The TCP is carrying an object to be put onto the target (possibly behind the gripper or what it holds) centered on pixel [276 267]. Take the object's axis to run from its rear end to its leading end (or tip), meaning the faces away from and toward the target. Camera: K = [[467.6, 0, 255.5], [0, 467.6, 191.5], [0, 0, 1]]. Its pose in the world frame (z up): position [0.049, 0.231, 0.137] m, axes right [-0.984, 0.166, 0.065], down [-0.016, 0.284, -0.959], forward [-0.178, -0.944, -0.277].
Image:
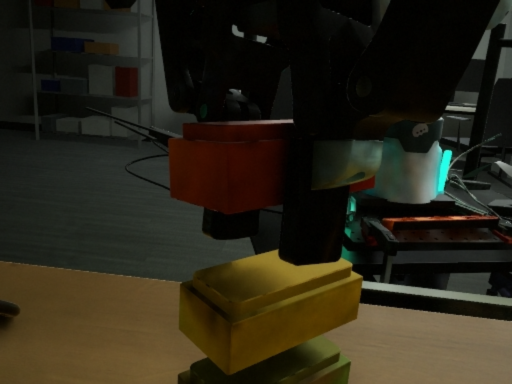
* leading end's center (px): (277, 192)
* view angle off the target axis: 65°
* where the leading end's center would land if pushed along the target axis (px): (270, 277)
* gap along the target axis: 31.2 mm
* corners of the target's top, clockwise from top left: (188, 271), (307, 240), (356, 264), (233, 305)
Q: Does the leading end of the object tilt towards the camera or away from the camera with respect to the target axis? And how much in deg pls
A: towards, 6°
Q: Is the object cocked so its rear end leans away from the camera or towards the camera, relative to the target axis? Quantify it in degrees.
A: away, 6°
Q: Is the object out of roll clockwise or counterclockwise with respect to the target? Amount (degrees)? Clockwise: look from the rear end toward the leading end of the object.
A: 0°
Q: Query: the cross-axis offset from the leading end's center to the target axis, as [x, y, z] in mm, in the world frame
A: [-3.8, -7.6, 0.0]
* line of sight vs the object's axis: 80°
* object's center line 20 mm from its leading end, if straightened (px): (282, 133)
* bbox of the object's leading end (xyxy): [169, 178, 375, 215]
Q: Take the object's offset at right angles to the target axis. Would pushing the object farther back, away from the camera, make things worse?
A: No
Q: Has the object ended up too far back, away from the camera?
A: No
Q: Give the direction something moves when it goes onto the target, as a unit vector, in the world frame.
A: [0.00, 0.00, -1.00]
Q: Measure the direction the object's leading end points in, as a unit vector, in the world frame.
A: [-0.06, 0.11, -0.99]
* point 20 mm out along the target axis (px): (280, 216)
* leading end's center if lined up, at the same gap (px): (283, 186)
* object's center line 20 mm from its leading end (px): (277, 132)
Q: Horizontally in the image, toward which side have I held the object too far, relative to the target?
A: The left.
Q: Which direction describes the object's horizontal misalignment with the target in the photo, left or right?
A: Left
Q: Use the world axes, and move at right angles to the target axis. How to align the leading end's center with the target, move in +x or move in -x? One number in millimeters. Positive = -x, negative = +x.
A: 3.8
